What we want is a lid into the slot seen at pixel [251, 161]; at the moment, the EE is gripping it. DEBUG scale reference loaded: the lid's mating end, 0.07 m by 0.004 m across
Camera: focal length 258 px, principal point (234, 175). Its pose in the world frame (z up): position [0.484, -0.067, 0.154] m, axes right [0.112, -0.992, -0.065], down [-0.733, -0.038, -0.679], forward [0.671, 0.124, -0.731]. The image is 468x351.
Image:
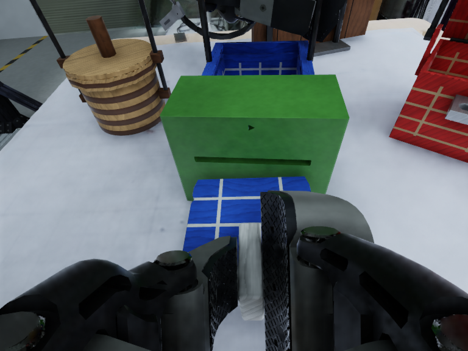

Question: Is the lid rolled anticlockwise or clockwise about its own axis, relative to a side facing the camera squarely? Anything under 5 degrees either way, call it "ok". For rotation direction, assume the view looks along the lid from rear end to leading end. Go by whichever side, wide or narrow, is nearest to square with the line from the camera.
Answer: ok

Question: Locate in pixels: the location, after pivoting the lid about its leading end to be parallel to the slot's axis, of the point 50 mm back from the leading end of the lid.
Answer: (243, 254)

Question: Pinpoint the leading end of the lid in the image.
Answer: (250, 179)

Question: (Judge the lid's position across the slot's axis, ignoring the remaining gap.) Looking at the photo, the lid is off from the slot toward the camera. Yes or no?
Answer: No

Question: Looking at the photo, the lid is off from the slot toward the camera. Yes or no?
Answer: No

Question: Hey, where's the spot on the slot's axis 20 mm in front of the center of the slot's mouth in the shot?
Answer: (248, 186)

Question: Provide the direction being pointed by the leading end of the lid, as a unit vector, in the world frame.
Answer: [1.00, 0.08, 0.00]

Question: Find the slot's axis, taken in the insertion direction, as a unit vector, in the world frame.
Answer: [1.00, 0.00, 0.00]

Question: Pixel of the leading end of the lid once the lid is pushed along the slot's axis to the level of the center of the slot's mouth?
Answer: (251, 173)

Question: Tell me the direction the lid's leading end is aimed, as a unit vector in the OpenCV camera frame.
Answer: [0.03, -0.73, 0.68]

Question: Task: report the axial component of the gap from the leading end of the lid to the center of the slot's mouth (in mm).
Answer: 5.0 mm

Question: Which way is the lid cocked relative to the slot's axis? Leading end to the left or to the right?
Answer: Left

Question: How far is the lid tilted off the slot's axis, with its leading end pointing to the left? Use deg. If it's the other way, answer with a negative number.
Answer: 5

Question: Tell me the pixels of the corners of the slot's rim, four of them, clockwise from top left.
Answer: (194, 156), (311, 160), (310, 165), (195, 161)

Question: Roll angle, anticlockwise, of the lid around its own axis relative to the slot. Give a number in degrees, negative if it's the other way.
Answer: 1

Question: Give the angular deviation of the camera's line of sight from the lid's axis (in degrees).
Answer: 48 degrees
